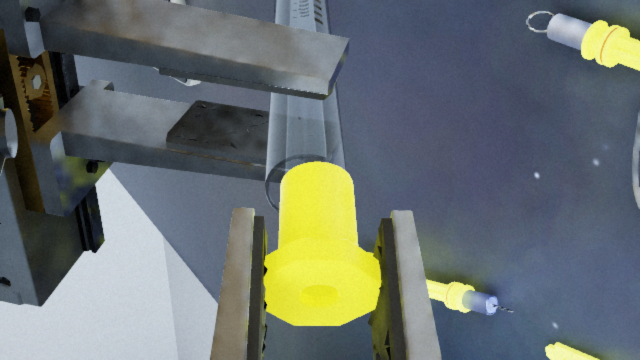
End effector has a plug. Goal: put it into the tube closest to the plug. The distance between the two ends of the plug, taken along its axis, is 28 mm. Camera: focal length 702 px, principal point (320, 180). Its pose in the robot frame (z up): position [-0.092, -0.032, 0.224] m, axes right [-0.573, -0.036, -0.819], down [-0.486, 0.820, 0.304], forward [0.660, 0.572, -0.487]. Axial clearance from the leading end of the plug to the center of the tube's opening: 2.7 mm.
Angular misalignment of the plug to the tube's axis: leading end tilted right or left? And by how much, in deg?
0.9° right
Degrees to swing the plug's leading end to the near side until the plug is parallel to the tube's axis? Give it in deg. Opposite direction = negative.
-12.3
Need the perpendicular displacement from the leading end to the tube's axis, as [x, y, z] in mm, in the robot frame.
[1.2, 3.2, 1.7]
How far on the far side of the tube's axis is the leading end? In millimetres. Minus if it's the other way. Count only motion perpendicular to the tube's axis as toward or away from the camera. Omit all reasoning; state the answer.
-3
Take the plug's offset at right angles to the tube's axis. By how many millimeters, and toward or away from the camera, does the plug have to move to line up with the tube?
3 mm away from the camera.
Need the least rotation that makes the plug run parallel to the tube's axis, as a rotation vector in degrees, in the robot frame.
[7, 0, 10]
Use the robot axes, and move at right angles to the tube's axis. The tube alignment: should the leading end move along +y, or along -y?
+y
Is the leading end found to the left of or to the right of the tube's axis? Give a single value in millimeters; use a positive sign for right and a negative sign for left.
+2
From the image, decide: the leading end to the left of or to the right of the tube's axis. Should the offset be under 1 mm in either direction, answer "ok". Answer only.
Right
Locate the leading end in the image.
(316, 185)
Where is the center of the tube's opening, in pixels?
(306, 189)
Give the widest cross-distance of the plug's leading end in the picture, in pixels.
73
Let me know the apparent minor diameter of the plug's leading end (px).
48
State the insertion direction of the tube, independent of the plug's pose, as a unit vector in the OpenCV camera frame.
[-0.03, -0.59, 0.81]
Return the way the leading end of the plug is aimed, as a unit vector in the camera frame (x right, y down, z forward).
[-0.02, -0.75, 0.66]
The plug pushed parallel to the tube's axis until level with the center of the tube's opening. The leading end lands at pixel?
(316, 178)
